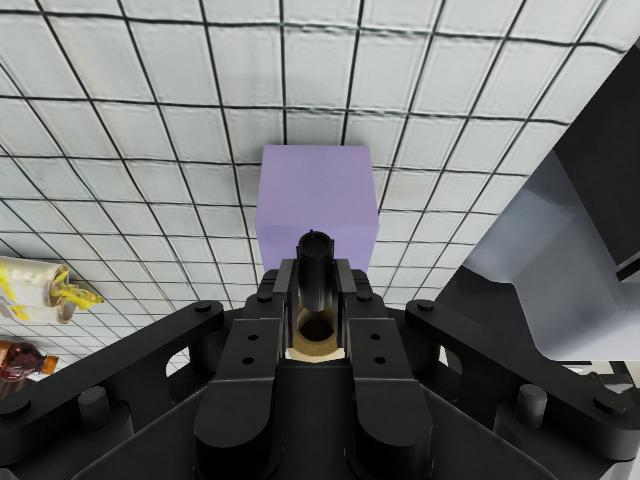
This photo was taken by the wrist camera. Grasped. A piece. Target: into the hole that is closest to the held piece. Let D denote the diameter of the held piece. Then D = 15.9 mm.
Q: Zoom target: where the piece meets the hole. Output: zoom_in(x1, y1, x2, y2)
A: zoom_in(240, 220, 400, 380)
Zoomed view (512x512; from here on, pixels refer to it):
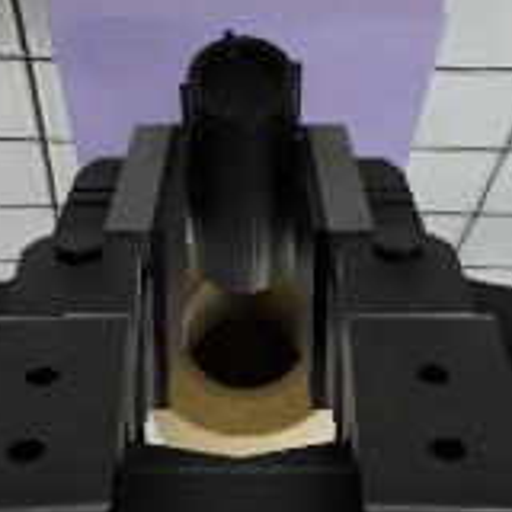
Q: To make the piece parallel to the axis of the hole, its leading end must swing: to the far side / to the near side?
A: Far side
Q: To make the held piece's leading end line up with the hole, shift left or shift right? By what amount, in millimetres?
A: 0.6 mm right
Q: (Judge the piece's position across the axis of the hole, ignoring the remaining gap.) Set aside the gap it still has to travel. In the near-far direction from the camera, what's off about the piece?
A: It's too far from the camera.
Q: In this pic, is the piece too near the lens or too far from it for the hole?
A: Too far
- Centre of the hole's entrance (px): (245, 327)
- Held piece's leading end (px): (242, 247)
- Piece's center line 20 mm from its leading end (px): (242, 174)
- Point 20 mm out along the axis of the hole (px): (245, 279)
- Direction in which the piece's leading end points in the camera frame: [-0.01, 0.63, 0.78]
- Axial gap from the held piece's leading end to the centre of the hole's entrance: 25.5 mm
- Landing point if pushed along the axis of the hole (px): (242, 310)
